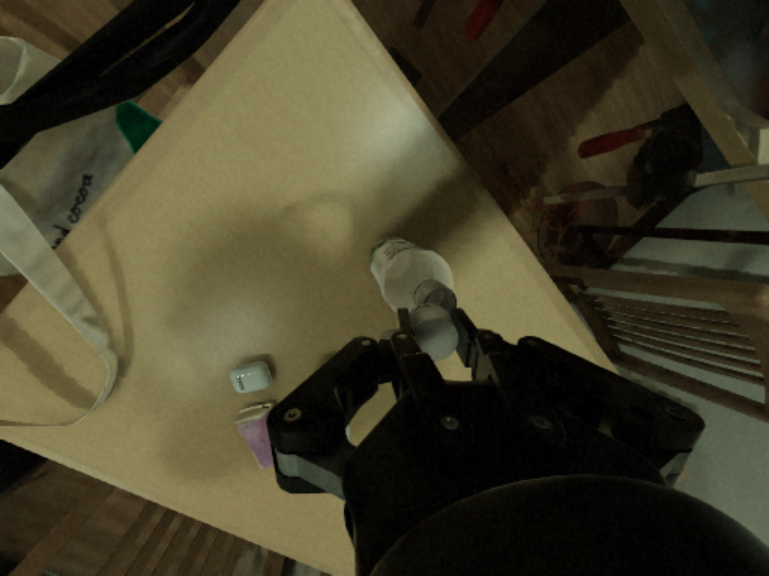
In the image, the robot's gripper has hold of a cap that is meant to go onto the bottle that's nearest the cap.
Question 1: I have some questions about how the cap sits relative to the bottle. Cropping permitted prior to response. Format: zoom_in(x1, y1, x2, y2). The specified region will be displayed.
zoom_in(340, 260, 500, 420)
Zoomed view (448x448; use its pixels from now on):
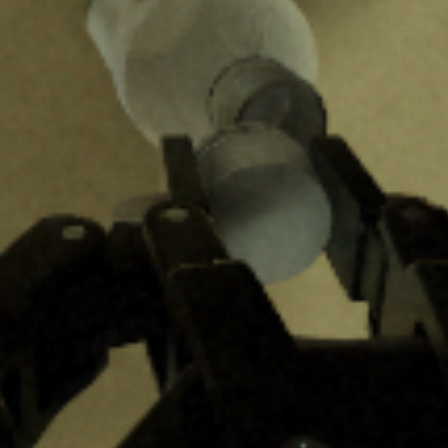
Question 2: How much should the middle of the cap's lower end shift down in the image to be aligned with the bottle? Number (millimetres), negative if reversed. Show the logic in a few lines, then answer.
Leading end at [246, 183], bottle at [281, 128]
Gap along the axis ≈ 4.5 mm
Pushed straight on, it lands at [240, 176]
Its miss has a component of 46.0 px down in the image
Scale that way ≈ 3.67 px/mm
Offset = 46.0 / 3.67 = 12.5 mm
Final answer: -12.5
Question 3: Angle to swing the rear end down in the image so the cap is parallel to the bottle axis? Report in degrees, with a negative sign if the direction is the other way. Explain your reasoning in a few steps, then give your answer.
Leading end at [246, 183]
20 mm back along its center line: [262, 219]
If it were straight, that would be at [275, 221]
The difference has a component of 2.5 px up in the image
At about 4.09 px/mm, that's 2.5 / 4.09 = 0.6 mm
Its rear end leans asin(0.6 / 20) = 2° that way, so its leading end points down in the image
Final answer: 2
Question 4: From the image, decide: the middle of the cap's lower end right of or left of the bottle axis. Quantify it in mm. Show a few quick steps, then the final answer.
Leading end at [246, 183], bottle at [281, 128]
Gap along the axis ≈ 4.5 mm
Pushed straight on, it lands at [240, 176]
Its miss has a component of 38.0 px left
Scale that way ≈ 3.78 px/mm
Offset = 38.0 / 3.78 = 10.1 mm
Final answer: 10.1 mm left
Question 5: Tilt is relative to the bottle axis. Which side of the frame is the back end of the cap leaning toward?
Left
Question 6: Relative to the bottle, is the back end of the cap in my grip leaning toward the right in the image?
No
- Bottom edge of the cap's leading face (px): [243, 242]
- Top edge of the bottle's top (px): [284, 80]
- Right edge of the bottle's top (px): [328, 125]
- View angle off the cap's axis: 25°
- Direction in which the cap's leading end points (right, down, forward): [-0.01, -0.25, 0.97]
